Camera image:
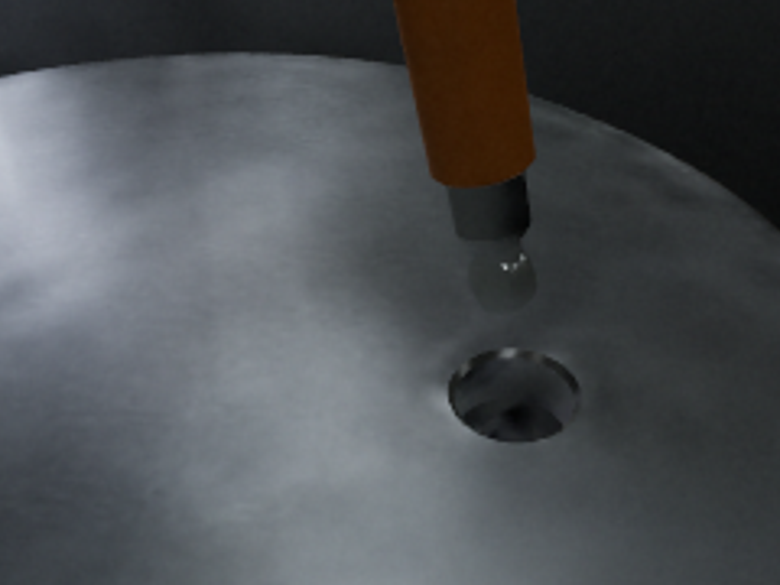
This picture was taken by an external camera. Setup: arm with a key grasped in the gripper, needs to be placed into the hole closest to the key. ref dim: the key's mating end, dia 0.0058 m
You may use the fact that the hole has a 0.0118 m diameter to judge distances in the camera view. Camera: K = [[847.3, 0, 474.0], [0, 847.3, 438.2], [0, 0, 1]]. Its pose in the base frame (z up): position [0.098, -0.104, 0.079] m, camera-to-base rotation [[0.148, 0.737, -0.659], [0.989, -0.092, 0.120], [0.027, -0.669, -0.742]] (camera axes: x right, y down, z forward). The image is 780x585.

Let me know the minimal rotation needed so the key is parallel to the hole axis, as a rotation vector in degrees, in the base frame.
[-10, 10, 0]
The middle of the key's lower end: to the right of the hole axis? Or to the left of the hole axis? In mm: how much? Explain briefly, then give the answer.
Lower end at (506, 302), hole at (514, 393)
Gap along the axis ≈ 15.7 mm
Pushed straight in, it lands at (497, 434)
Its miss has a component of 14.4 px to the left
Scale that way ≈ 10.42 px/mm
Offset = 14.4 / 10.42 = 1.4 mm
Answer: Left, 1.4 mm
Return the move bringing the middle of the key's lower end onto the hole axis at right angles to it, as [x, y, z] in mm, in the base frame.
[-5.1, 2.6, 0.0]
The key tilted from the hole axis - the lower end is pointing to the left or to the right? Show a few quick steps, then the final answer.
Lower end at (506, 302)
10 mm back along its center line: (486, 183)
If it were straight, that would be at (513, 192)
The difference has a component of 28.9 px to the left
At about 13.87 px/mm, that's 28.9 / 13.87 = 2.1 mm
Its tail end leans asin(2.1 / 10) = 12° that way, so its lower end points to the right
Answer: Right
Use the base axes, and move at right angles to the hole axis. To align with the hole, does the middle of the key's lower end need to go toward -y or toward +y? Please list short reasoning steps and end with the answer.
Move to the right ≈ 1.4 mm, along [0.23, 0.97, 0.00]
Move away from the viewer ≈ 5.6 mm, along [-0.97, 0.23, 0.00]
y: 1.4 × 0.97 + 5.6 × 0.23 = 2.6 mm
Answer: +y
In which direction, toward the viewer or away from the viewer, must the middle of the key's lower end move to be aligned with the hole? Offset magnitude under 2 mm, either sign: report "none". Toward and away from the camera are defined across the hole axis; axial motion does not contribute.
Away
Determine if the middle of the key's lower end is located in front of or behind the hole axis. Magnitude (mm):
In front, 5.6 mm
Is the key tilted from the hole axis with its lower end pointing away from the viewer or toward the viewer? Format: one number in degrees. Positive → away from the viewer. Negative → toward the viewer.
-8
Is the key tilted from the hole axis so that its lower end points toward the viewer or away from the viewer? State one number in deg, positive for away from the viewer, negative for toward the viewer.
-8
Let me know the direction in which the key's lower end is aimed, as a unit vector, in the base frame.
[0.18, 0.17, -0.97]
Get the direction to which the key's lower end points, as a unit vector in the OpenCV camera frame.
[0.17, 0.76, 0.62]
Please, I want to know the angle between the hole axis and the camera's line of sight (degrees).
45 degrees
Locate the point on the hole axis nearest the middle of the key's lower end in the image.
(526, 262)
